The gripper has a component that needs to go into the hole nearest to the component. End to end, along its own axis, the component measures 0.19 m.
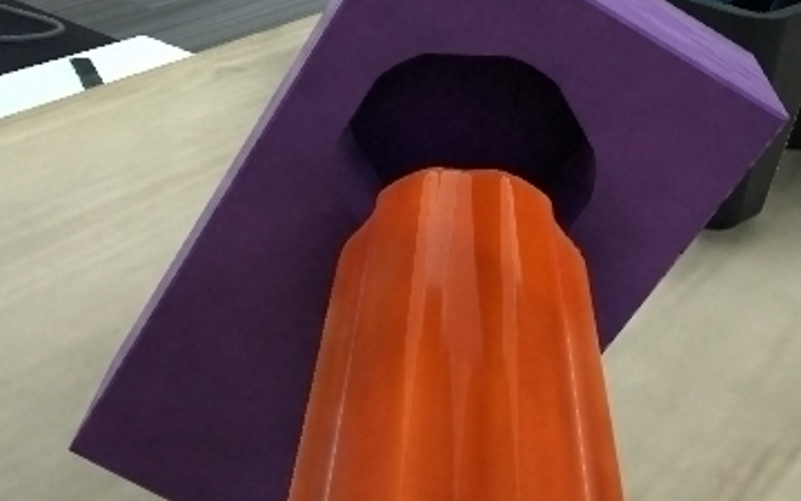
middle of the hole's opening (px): (464, 170)
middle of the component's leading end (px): (462, 257)
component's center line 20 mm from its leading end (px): (459, 351)
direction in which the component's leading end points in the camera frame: [0.04, -0.36, 0.93]
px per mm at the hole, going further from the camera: 7.2
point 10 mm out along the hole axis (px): (462, 207)
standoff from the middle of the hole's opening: 6.7 mm
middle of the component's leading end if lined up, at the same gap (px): (463, 194)
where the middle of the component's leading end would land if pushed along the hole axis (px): (463, 231)
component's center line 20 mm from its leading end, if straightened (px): (458, 351)
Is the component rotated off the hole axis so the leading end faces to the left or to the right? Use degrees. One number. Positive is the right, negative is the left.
-1
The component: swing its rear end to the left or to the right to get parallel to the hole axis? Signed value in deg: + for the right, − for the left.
-1
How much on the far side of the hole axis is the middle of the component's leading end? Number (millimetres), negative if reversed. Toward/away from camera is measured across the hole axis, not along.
8.6
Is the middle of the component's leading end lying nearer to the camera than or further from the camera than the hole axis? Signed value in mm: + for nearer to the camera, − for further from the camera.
-8.6
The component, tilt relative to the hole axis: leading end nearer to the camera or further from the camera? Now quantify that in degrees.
0 deg
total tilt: 1 deg
